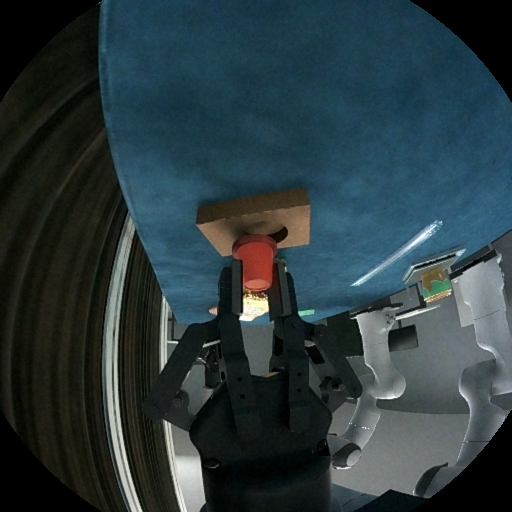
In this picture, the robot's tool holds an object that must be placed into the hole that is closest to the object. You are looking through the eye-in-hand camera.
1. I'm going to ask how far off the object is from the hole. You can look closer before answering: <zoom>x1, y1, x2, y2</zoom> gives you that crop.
<zoom>210, 200, 320, 310</zoom>
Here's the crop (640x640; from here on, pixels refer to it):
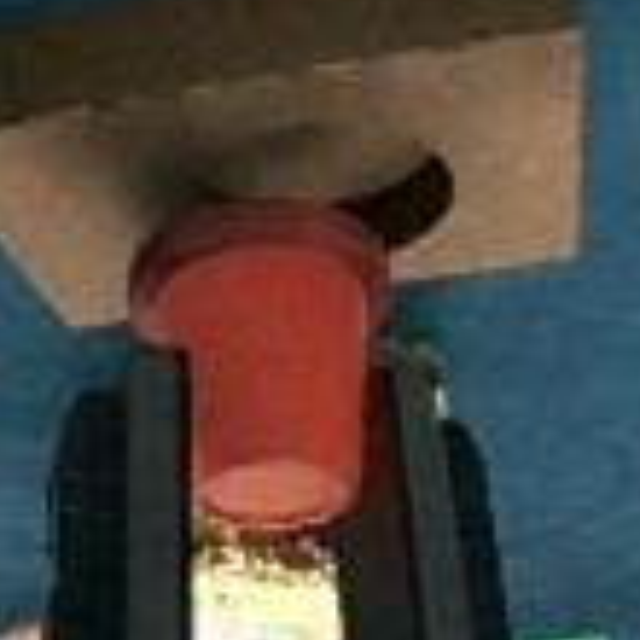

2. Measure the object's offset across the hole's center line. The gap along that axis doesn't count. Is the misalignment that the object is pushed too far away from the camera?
Yes

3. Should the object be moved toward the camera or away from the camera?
toward the camera

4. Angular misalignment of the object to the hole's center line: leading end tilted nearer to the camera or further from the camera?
further

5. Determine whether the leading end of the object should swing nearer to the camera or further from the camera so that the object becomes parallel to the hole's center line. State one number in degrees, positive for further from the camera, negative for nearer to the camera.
-6
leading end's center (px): (258, 274)
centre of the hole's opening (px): (316, 203)
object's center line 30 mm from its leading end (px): (272, 492)
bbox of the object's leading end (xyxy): [127, 193, 388, 341]
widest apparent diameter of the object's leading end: 262 px
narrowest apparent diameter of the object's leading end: 146 px
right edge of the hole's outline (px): (454, 194)
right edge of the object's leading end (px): (388, 264)
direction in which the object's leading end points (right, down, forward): [-0.06, -0.85, 0.52]
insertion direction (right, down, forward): [-0.05, -0.90, 0.43]
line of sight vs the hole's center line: 59°
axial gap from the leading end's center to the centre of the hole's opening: 8.3 mm
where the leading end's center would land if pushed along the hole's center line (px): (255, 218)
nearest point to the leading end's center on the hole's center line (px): (321, 260)
